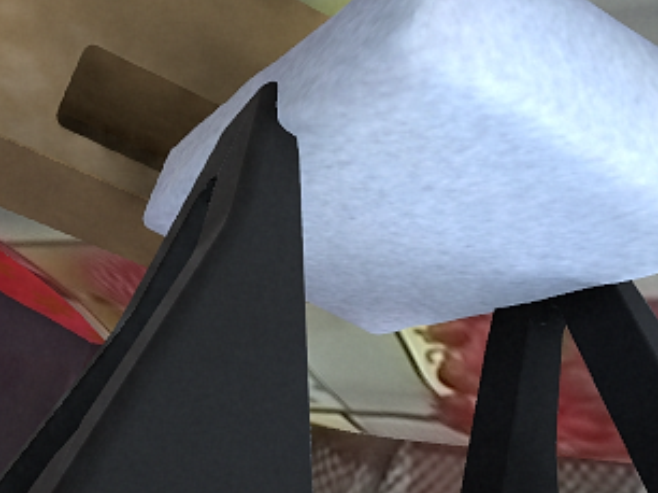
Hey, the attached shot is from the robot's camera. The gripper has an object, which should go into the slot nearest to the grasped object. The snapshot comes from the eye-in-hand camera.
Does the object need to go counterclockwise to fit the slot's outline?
Yes
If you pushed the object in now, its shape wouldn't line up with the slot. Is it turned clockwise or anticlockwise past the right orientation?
It's turned clockwise past it.
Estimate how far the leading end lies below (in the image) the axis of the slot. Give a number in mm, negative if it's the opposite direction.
20.3
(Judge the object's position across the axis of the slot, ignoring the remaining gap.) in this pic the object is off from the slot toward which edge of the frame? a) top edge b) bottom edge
b
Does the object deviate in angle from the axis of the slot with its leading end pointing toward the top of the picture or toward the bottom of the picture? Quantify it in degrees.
Up, 1 degree
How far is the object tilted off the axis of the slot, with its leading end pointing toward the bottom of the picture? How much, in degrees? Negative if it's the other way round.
-1
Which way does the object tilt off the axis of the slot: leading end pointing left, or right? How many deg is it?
0 degrees
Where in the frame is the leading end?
[275, 245]
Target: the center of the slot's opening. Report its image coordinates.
[196, 140]
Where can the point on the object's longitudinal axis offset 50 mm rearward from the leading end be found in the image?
[424, 178]
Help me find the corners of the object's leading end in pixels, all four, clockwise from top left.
[169, 146], [398, 260], [377, 340], [135, 227]
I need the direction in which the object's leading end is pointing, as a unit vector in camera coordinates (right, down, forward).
[-0.45, 0.31, 0.84]
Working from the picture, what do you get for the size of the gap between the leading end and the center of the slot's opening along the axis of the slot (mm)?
6.3 mm
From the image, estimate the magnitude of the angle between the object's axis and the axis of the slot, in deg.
1 degree
